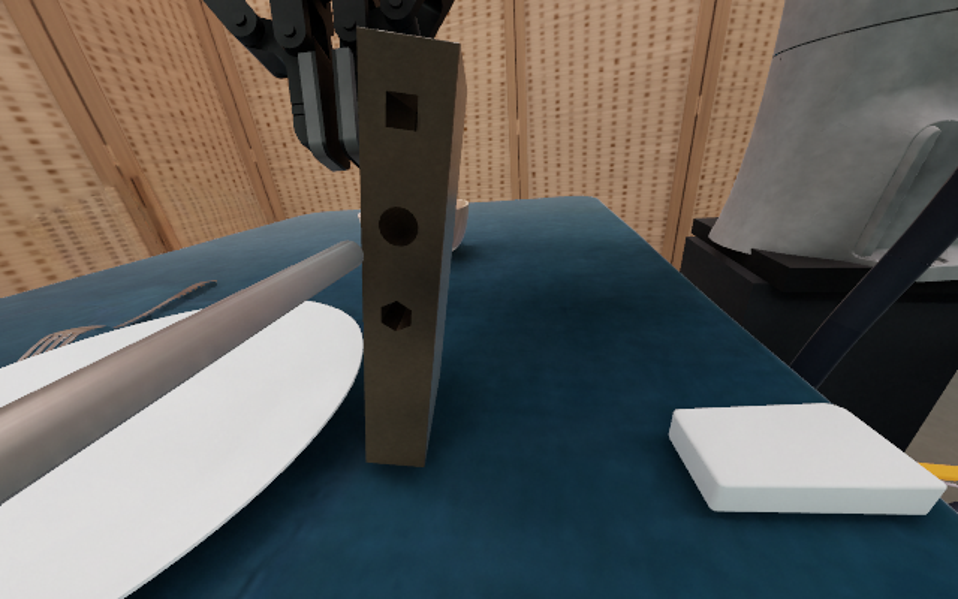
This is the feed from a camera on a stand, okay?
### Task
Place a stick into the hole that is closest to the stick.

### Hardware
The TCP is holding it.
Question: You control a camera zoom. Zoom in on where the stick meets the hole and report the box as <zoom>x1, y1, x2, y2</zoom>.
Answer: <zoom>220, 120, 450, 350</zoom>
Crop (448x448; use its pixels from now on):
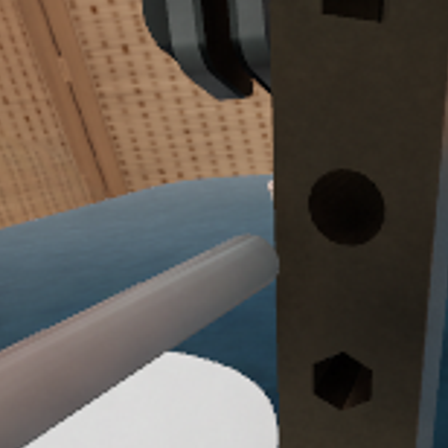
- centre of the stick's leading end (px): (256, 258)
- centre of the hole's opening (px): (346, 208)
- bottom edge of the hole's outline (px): (350, 246)
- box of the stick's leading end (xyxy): [231, 231, 282, 284]
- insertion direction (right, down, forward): [0.00, -0.41, 0.91]
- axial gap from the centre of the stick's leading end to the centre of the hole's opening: 14.1 mm
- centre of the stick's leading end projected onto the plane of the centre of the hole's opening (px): (295, 228)

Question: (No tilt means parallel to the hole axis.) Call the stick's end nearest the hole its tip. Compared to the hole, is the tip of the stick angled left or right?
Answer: Right.

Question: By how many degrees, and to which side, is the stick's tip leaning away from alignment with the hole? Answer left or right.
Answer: 7 degrees, right

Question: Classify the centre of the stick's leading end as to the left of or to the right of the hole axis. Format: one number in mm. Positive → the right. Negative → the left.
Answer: -7.0

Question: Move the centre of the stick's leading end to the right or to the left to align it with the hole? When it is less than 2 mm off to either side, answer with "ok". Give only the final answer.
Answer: right

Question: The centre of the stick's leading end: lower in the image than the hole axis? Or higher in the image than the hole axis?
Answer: lower

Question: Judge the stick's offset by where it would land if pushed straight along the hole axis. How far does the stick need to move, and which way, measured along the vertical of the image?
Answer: 2.6 mm toward the top
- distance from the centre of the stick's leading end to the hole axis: 7.5 mm
